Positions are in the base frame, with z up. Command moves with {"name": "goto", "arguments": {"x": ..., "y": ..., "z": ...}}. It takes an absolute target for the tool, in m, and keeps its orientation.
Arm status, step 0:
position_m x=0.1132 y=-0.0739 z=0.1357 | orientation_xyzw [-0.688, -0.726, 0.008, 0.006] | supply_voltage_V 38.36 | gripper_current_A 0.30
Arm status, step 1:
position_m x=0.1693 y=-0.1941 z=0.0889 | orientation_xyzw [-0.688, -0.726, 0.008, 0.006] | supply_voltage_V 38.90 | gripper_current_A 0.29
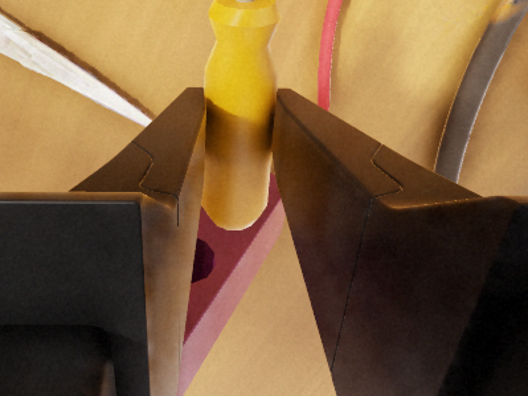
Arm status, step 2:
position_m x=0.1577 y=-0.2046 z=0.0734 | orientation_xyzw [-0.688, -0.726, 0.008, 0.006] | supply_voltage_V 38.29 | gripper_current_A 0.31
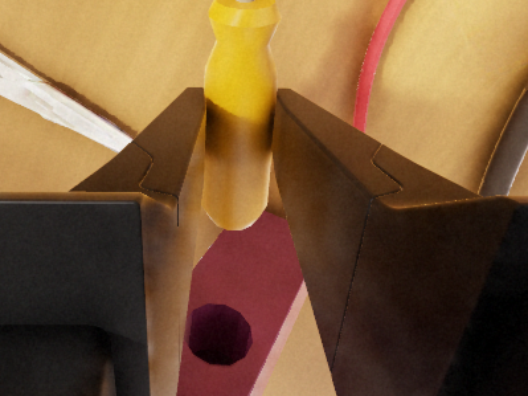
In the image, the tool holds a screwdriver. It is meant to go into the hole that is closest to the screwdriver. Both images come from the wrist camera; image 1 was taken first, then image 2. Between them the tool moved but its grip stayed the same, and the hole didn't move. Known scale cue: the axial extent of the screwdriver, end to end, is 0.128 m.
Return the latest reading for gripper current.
0.31 A
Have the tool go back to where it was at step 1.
{"name": "goto", "arguments": {"x": 0.1693, "y": -0.1941, "z": 0.0889}}
